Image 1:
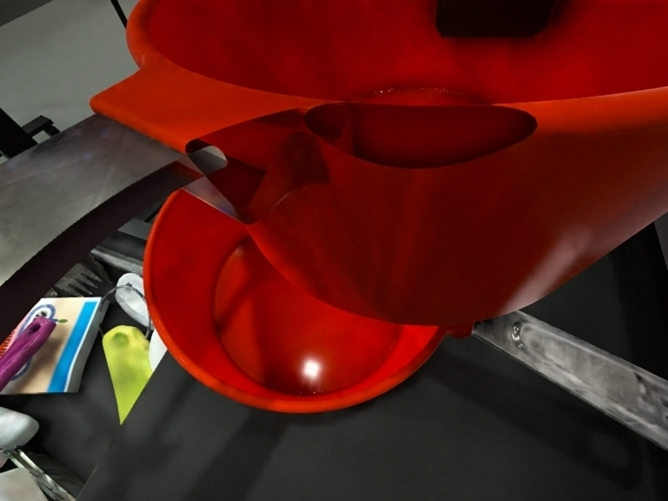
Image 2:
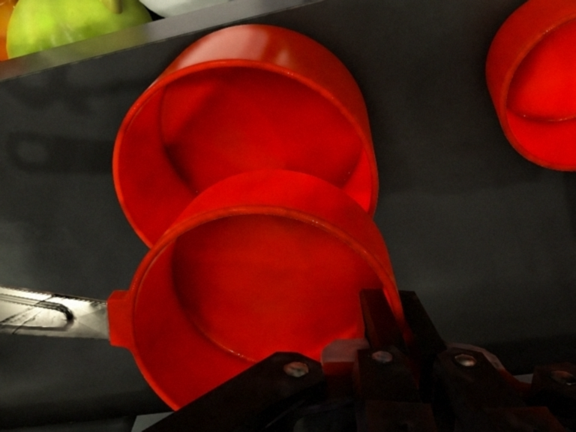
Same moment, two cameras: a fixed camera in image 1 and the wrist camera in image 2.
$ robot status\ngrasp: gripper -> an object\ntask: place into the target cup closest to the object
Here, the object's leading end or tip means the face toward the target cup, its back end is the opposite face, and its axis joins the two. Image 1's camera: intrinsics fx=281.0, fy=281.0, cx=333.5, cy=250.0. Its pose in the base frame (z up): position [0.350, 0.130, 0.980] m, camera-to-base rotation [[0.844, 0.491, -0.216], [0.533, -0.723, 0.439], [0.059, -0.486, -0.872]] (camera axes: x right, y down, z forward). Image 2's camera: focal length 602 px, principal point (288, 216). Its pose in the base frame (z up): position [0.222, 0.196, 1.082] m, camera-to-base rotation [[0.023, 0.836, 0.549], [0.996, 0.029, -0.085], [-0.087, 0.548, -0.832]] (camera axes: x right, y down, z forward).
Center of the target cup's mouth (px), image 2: (243, 190)
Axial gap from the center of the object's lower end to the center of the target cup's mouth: 23 mm
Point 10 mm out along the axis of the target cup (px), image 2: (239, 206)
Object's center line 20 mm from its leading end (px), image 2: (269, 308)
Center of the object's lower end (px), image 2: (277, 274)
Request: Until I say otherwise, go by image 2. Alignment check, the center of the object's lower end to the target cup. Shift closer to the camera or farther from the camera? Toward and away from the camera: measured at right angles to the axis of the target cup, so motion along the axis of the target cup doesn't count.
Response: Closer
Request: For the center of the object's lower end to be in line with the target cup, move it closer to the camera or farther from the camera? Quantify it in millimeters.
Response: 13 mm closer
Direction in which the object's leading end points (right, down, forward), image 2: [0.09, -0.38, 0.92]
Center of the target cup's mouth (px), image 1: (309, 234)
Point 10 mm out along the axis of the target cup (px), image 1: (309, 213)
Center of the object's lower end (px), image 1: (403, 173)
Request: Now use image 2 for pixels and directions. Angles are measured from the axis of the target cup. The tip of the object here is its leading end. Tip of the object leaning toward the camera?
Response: No
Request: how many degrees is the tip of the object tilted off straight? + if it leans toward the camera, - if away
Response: -10°
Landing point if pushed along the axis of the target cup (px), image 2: (283, 232)
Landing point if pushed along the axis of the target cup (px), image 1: (382, 230)
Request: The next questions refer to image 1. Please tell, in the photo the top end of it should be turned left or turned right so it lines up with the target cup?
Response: right
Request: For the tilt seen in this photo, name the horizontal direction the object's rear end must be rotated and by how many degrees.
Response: Right, 10°
